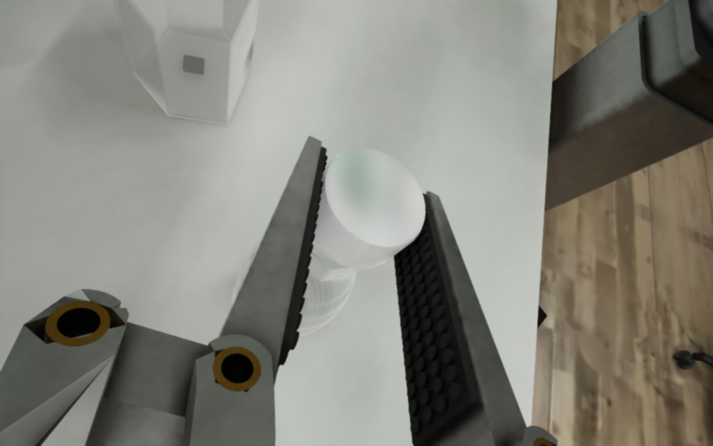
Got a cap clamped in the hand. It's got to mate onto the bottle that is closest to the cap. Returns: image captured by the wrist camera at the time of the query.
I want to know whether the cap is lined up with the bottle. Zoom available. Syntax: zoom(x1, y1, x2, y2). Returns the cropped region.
zoom(260, 160, 430, 330)
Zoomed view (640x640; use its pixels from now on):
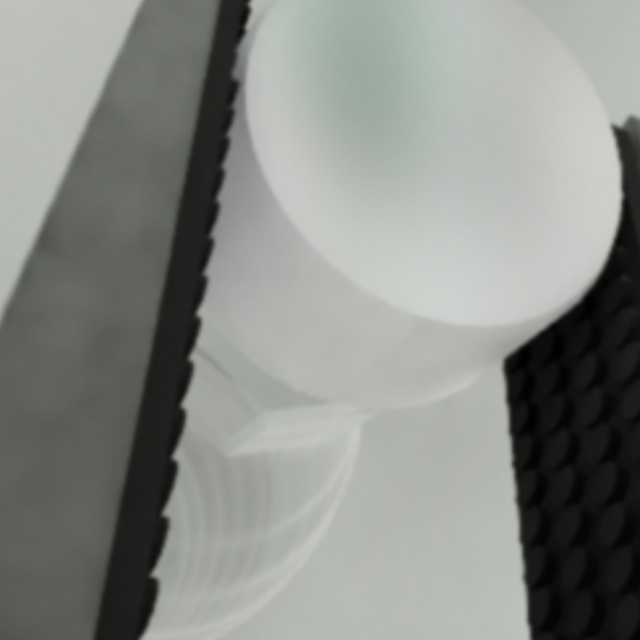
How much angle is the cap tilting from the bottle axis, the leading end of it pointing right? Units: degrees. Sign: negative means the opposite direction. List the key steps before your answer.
Leading end at [347, 233]
10 mm back along its center line: [396, 181]
If it were straight, that would be at [386, 195]
The difference has a component of 10.5 px right
At about 11.69 px/mm, that's 10.5 / 11.69 = 0.9 mm
Its rear end leans asin(0.9 / 10) = 5° that way, so its leading end points left
Final answer: -5
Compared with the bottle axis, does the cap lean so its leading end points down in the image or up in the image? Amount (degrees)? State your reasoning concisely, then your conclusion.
Leading end at [347, 233]
10 mm back along its center line: [396, 181]
If it were straight, that would be at [386, 195]
The difference has a component of 15.8 px up in the image
At about 11.58 px/mm, that's 15.8 / 11.58 = 1.4 mm
Its rear end leans asin(1.4 / 10) = 8° that way, so its leading end points down in the image
Final answer: Down, 8 degrees
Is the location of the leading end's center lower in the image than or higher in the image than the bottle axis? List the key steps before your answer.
Leading end at [347, 233], bottle at [298, 282]
Gap along the axis ≈ 11.0 mm
Pushed straight on, it lands at [310, 270]
Its miss has a component of 13.6 px up in the image
Scale that way ≈ 10.28 px/mm
Offset = 13.6 / 10.28 = 1.3 mm
Final answer: Higher
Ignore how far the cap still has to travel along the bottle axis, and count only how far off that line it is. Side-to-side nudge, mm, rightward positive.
-1.1 mm
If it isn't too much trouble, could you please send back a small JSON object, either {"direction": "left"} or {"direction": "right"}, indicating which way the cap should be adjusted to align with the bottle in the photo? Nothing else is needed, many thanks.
{"direction": "left"}
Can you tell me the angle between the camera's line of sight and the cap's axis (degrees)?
36 degrees
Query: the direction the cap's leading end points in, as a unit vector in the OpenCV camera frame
[-0.41, 0.42, 0.81]
